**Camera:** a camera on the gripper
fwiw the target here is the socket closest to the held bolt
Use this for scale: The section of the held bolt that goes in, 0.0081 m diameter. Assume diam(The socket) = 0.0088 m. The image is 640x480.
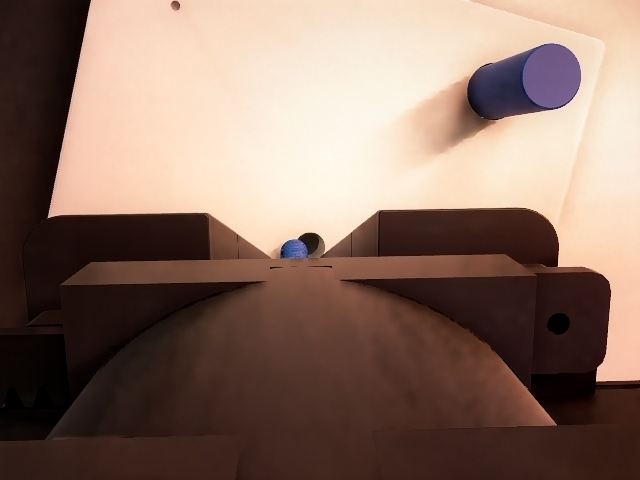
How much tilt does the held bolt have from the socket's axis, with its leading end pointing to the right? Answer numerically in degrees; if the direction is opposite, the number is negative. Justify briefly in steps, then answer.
Leading end at (294, 252)
10 mm back along its center line: (294, 264)
If it were straight, that would be at (297, 257)
The difference has a component of 2.1 px to the left
At about 3.54 px/mm, that's 2.1 / 3.54 = 0.6 mm
Its back end leans asin(0.6 / 10) = 3° that way, so its leading end points to the right
So: 3
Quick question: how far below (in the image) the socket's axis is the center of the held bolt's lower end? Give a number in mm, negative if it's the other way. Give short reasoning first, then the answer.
Leading end at (294, 252), socket at (309, 247)
Gap along the axis ≈ 1.8 mm
Pushed straight in, it lands at (293, 251)
Its miss has a component of 3.3 px toward the bottom of the picture
Scale that way ≈ 3.3 px/mm
Offset = 3.3 / 3.3 = 1.0 mm
So: 1.0
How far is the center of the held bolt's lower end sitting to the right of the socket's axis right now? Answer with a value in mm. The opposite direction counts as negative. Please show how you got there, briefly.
Leading end at (294, 252), socket at (309, 247)
Gap along the axis ≈ 1.8 mm
Pushed straight in, it lands at (293, 251)
Its miss has a component of 16.4 px to the left
Scale that way ≈ 3.32 px/mm
Offset = 16.4 / 3.32 = 4.9 mm
So: -4.9
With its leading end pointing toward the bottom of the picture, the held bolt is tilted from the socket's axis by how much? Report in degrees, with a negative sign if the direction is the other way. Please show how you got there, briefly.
Leading end at (294, 252)
10 mm back along its center line: (294, 264)
If it were straight, that would be at (297, 257)
The difference has a component of 7.1 px toward the bottom of the picture
At about 3.51 px/mm, that's 7.1 / 3.51 = 2.0 mm
Its back end leans asin(2.0 / 10) = 12° that way, so its leading end points toward the top of the picture
So: -12
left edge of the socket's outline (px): (294, 247)
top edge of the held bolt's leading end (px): (294, 239)
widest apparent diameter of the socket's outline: 30 px
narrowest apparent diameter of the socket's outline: 29 px
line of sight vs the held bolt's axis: 20°
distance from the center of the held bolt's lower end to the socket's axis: 5.0 mm
